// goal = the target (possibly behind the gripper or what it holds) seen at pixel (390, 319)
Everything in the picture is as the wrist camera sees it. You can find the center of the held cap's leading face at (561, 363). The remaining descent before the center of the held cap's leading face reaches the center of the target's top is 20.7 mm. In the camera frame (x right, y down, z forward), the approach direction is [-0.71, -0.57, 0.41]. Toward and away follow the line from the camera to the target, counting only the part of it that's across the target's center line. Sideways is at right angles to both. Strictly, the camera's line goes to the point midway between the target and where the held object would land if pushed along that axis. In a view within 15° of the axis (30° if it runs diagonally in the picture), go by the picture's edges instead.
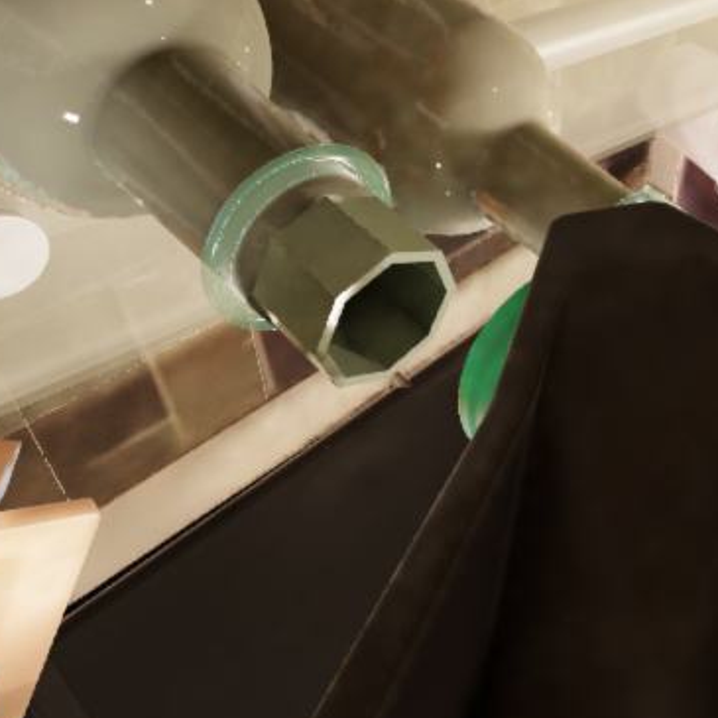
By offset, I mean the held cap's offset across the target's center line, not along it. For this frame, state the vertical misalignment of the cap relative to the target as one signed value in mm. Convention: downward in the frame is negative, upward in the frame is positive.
+9 mm
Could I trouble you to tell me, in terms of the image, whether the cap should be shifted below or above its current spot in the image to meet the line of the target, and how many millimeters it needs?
Below, 9 mm
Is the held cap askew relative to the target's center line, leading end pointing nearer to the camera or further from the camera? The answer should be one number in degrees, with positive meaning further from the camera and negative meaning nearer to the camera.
16.6
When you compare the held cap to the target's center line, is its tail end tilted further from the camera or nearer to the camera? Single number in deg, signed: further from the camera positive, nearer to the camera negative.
-16.6
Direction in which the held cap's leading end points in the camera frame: [-0.58, -0.48, 0.66]
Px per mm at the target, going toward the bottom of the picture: 8.6
